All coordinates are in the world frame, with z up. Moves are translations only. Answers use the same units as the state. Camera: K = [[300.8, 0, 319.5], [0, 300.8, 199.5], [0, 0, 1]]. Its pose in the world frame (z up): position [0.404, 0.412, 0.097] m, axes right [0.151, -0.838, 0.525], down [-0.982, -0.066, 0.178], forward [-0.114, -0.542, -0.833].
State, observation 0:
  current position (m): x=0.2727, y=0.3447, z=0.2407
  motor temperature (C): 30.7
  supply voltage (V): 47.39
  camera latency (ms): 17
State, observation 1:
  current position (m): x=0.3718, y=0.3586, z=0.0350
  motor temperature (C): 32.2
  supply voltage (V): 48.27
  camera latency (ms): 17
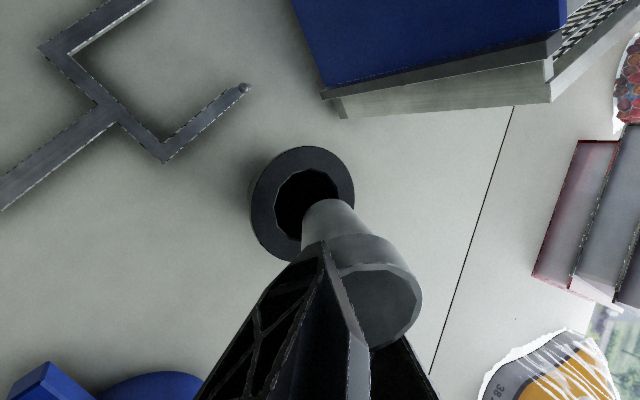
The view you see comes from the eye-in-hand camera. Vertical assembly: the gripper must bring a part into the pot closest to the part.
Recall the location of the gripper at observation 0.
x=0.2727, y=0.3447, z=0.2407
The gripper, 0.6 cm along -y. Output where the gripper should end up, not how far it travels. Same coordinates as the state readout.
x=0.3718, y=0.3526, z=0.0350
